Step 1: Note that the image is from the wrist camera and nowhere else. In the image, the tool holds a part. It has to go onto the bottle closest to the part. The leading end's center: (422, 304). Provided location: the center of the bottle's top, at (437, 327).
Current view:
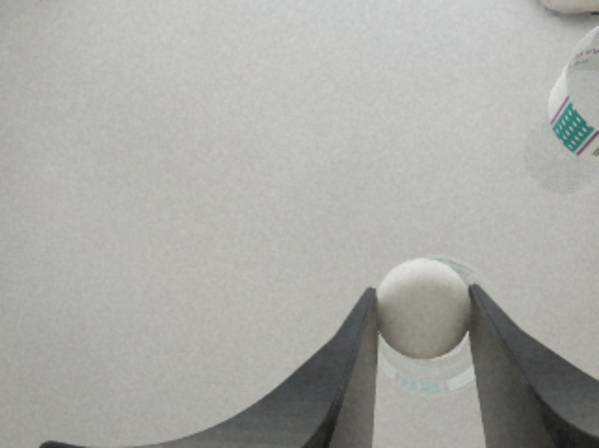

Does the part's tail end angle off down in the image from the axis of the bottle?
yes

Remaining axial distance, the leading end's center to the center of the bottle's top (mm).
Hard to tell when looking along the axis: roughly 9 to 27 mm. A side view would settle it.
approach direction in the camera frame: [-0.01, 0.16, 0.99]

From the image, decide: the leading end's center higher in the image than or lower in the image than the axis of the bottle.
higher
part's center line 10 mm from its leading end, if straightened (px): (422, 304)
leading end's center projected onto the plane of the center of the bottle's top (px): (422, 306)
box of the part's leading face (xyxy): [375, 258, 469, 348]

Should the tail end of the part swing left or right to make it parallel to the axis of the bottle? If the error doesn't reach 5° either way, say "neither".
neither

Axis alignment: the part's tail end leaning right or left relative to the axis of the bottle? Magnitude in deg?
2° right
